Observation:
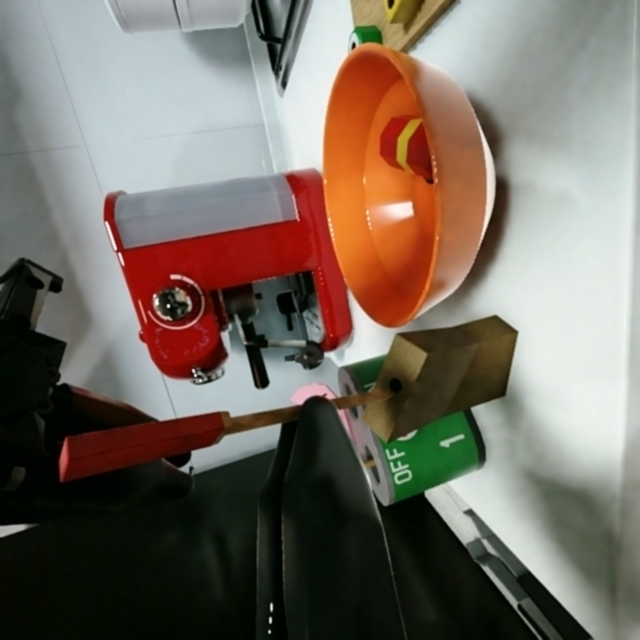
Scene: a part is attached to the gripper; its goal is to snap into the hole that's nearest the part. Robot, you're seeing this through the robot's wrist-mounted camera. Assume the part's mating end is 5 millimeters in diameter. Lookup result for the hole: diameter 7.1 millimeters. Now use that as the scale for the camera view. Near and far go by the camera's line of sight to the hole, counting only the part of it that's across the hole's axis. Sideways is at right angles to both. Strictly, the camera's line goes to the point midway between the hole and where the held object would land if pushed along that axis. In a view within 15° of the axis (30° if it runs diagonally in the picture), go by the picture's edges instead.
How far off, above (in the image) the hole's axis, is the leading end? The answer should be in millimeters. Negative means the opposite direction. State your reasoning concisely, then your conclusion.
Leading end at (392,392), hole at (395,385)
Gap along the axis ≈ 1.5 mm
Pushed straight in, it lands at (394,392)
Its miss has a component of 6.1 px down in the image
Scale that way ≈ 2.13 px/mm
Offset = 6.1 / 2.13 = 2.9 mm
=> -2.9
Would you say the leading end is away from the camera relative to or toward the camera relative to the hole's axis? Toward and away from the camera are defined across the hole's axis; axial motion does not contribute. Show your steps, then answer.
Leading end at (392,392), hole at (395,385)
Gap along the axis ≈ 1.5 mm
Pushed straight in, it lands at (394,392)
Its miss has a component of 3.3 px away from the camera
Scale that way ≈ 1.64 px/mm
Offset = 3.3 / 1.64 = 2.0 mm
=> away
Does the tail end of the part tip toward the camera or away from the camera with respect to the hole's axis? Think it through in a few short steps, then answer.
If it were straight, the part would be seen about 38° from end-on
It's seen about 35° from end-on
Its tail end leans 38 - 35 = 3° toward the camera, so its leading end points away from the camera
=> toward
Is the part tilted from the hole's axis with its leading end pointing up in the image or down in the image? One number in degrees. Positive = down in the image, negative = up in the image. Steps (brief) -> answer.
Leading end at (392,392)
50 mm back along its center line: (317,408)
If it were straight, that would be at (314,417)
The difference has a component of 7.8 px up in the image
At about 2.72 px/mm, that's 7.8 / 2.72 = 2.9 mm
Its tail end leans asin(2.9 / 50) = 3° that way, so its leading end points down in the image
=> +3
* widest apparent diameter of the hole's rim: 15 px
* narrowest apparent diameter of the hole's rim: 12 px
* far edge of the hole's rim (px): (389,387)
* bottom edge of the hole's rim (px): (397,392)
